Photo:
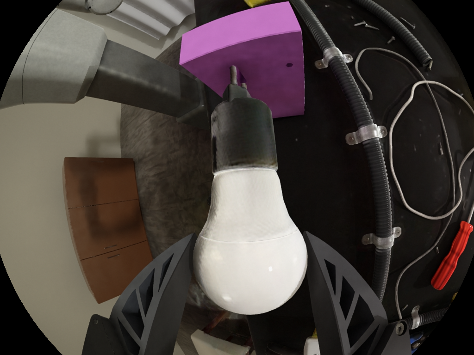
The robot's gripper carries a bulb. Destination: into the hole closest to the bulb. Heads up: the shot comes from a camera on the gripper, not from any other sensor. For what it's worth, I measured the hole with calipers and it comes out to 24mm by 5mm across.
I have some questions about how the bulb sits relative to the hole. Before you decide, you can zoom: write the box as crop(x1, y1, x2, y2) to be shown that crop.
crop(140, 30, 320, 210)
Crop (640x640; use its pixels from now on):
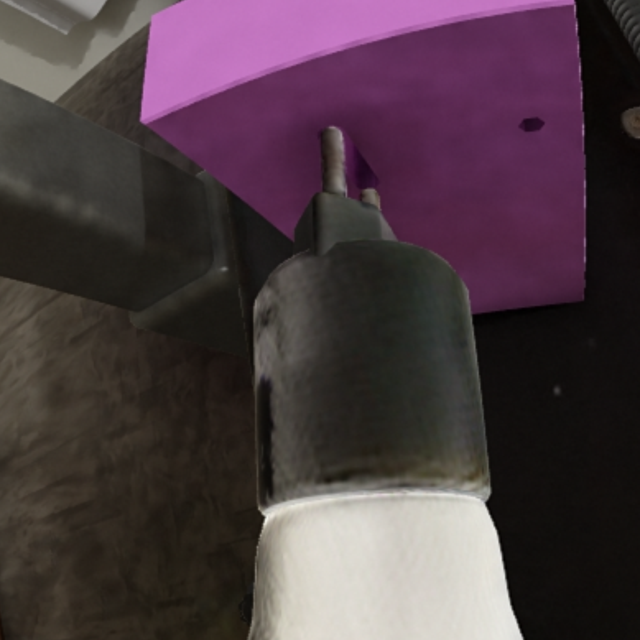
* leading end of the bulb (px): x=350, y=164
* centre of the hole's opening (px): x=350, y=160
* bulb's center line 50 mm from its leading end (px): x=371, y=425
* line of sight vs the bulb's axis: 49°
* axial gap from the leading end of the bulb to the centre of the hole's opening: 2.7 mm
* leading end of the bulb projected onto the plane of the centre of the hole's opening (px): x=349, y=152
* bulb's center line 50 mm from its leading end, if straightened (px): x=374, y=434
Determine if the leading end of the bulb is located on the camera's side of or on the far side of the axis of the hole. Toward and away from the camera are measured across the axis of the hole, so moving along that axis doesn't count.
camera's side
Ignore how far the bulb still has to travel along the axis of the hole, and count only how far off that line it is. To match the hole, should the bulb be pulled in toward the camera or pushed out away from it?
Pushed out
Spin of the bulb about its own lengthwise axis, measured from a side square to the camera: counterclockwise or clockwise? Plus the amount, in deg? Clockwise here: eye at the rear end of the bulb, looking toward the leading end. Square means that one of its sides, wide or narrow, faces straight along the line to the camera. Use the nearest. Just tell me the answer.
counterclockwise, 18°
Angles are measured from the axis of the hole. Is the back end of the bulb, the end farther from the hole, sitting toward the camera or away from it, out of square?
Toward the camera
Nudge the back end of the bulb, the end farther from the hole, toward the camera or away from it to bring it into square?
Away from it
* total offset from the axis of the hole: 2.8 mm
